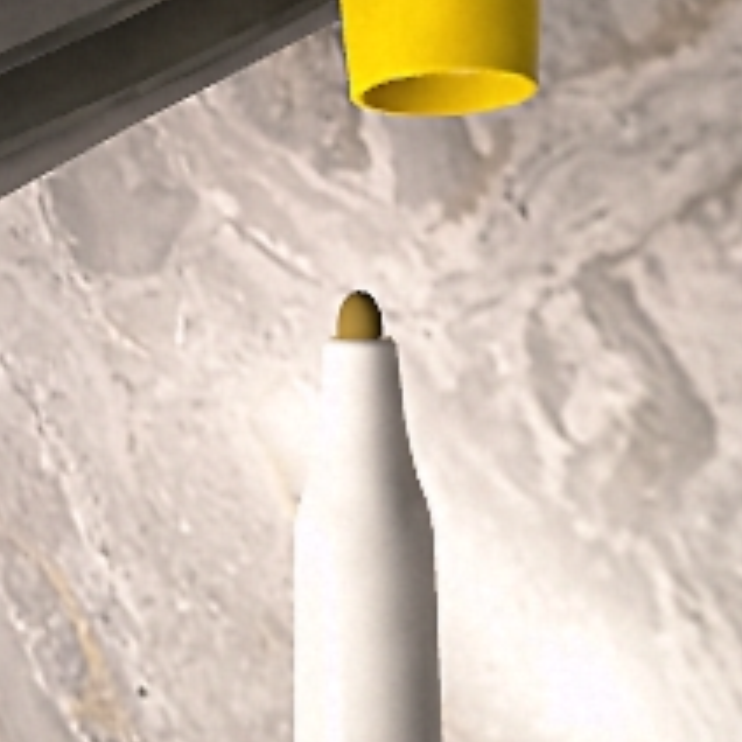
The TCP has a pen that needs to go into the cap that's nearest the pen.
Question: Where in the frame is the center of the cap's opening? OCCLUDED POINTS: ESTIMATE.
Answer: [445, 94]

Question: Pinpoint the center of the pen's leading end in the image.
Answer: [359, 289]

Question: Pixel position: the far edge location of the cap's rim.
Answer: [443, 114]

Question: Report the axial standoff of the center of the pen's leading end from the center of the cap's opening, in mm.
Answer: 11.6 mm

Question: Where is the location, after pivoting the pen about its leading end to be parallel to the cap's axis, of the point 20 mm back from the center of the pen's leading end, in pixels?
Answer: [373, 657]

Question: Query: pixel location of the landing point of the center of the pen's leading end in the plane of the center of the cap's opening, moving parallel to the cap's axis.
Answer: [351, 85]

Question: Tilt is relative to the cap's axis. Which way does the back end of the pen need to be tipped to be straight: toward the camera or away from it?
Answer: The back end needs to be tipped toward the camera.

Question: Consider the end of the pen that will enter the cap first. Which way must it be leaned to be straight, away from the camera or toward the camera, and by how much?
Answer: Away from the camera, 11°

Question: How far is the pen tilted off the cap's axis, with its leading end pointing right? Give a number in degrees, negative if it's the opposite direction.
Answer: 1

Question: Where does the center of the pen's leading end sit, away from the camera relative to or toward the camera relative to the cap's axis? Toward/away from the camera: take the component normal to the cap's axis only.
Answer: Toward

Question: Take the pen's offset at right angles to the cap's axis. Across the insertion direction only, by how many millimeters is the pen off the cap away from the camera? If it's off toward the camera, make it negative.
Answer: -3.1 mm

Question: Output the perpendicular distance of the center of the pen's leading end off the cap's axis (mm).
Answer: 6.1 mm
